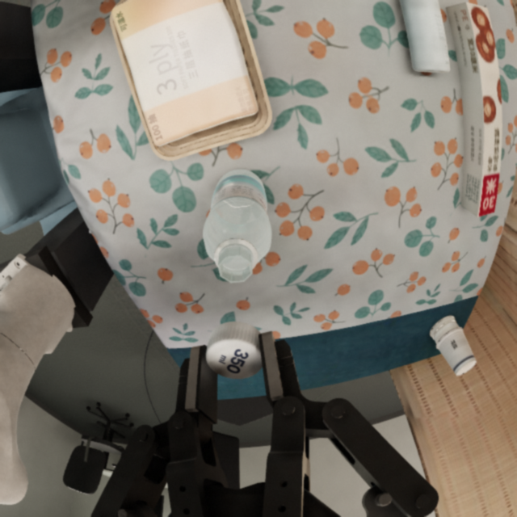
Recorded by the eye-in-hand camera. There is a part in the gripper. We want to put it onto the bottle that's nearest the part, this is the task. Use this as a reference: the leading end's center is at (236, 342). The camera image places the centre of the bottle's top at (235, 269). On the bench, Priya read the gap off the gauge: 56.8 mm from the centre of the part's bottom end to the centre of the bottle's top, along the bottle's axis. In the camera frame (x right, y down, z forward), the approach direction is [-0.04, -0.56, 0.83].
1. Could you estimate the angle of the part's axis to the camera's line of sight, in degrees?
43°

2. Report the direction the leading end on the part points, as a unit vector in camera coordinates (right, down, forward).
[0.01, -0.41, 0.91]

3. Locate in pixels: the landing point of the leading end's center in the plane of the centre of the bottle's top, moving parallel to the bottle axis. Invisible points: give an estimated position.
(238, 277)

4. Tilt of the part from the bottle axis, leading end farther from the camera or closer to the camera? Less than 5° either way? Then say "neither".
Farther

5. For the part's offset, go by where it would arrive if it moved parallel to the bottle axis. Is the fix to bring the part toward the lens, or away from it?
Toward the lens, 6.8 mm.

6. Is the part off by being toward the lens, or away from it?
Away from the lens, 6.8 mm.

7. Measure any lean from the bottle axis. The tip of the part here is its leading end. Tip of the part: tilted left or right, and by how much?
Right by 4°

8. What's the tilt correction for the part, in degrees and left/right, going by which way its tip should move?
4° left
